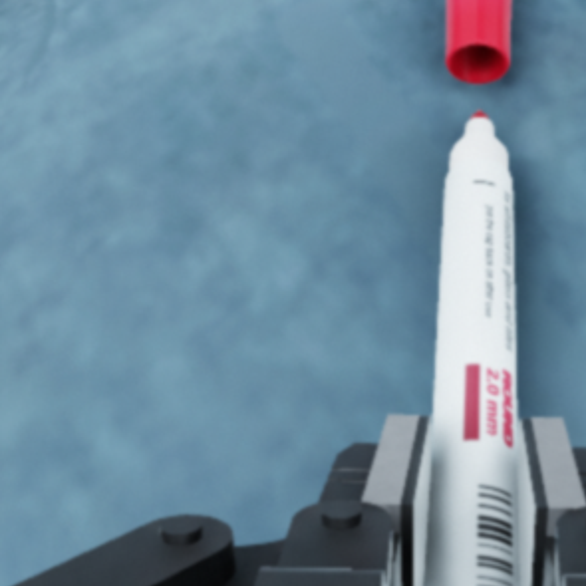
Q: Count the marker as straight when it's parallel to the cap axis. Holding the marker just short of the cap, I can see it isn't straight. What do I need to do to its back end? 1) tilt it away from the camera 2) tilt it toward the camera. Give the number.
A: 1
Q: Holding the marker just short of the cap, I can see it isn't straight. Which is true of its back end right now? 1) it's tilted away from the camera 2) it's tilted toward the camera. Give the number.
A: 2
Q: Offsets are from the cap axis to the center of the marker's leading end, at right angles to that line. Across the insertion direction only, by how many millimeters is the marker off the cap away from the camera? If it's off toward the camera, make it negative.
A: +3.0 mm
